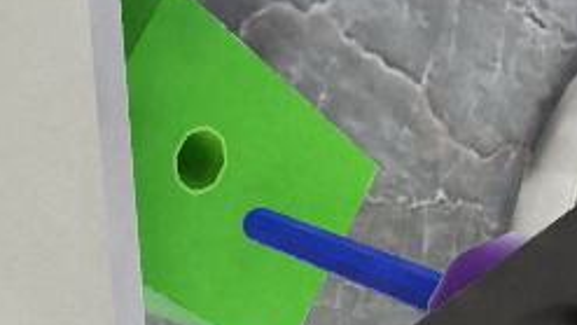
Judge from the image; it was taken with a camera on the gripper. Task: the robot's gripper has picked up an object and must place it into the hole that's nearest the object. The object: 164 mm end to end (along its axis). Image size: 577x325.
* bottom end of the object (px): (250, 221)
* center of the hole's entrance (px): (200, 160)
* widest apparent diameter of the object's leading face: 32 px
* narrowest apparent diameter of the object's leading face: 26 px
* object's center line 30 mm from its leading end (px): (387, 275)
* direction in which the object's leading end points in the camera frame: [-0.66, -0.21, 0.72]

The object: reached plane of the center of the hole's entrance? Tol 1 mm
no
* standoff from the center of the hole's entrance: 22 mm
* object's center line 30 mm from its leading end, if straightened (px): (412, 269)
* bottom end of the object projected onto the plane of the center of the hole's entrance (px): (151, 192)

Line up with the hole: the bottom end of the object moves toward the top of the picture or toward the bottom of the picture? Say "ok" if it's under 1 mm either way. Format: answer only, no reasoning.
up

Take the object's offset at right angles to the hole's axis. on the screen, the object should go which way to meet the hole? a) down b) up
b

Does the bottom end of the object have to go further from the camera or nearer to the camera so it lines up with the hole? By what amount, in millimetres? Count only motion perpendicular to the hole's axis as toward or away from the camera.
further, 8 mm

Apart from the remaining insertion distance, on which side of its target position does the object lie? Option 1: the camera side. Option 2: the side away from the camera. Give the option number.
1

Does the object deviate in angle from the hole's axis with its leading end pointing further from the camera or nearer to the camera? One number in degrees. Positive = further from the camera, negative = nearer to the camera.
8

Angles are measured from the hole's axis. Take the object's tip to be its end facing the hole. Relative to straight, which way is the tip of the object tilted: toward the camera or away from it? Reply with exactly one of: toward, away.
away

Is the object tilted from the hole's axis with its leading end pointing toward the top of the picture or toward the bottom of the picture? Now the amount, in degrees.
up, 3 degrees

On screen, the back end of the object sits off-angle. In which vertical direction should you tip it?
Up
